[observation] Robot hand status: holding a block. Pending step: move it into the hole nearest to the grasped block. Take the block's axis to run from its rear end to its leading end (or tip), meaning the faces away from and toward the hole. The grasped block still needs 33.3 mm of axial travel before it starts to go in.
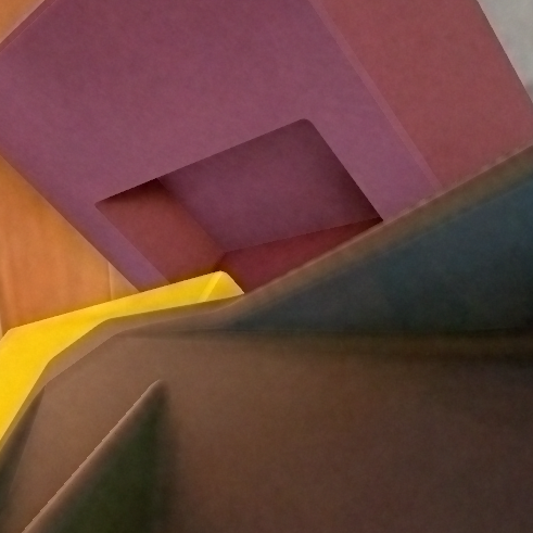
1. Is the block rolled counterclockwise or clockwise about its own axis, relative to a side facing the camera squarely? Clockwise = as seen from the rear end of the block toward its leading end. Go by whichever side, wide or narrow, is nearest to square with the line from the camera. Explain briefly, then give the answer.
Across its leading end, its midline runs from [95, 301] to [210, 413]
Square to the camera, that would run from [80, 314] to [230, 406]
So it's rolled about 27° clockwise
Final answer: clockwise
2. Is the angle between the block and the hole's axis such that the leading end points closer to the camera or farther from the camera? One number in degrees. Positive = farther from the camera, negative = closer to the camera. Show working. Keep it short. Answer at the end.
Leading end at [155, 360]
10 mm back along its center line: [126, 409]
If it were straight, that would be at [124, 410]
The difference has a component of 1.6 px closer to the camera
At about 1.81 px/mm, that's 1.6 / 1.81 = 0.9 mm
Its rear end leans asin(0.9 / 10) = 5° that way, so its leading end points farther from the camera
Final answer: 5
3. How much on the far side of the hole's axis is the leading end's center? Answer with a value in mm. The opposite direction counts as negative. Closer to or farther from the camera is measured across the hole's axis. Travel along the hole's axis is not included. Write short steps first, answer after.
Leading end at [155, 360], hole at [235, 232]
Gap along the axis ≈ 33.3 mm
Pushed straight in, it lands at [248, 216]
Its miss has a component of 20.6 px closer to the camera
Scale that way ≈ 3.03 px/mm
Offset = 20.6 / 3.03 = 6.8 mm
Final answer: -6.8
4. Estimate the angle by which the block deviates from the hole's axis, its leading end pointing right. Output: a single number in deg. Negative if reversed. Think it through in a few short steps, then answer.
Leading end at [155, 360]
10 mm back along its center line: [126, 409]
If it were straight, that would be at [124, 410]
The difference has a component of 1.0 px right
At about 6.33 px/mm, that's 1.0 / 6.33 = 0.2 mm
Its rear end leans asin(0.2 / 10) = 1° that way, so its leading end points left
Final answer: -1
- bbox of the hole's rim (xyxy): [92, 116, 420, 304]
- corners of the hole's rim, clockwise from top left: [92, 203], [307, 116], [420, 270], [190, 304]
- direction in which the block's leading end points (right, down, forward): [0.44, -0.77, 0.47]
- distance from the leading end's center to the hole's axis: 6.8 mm
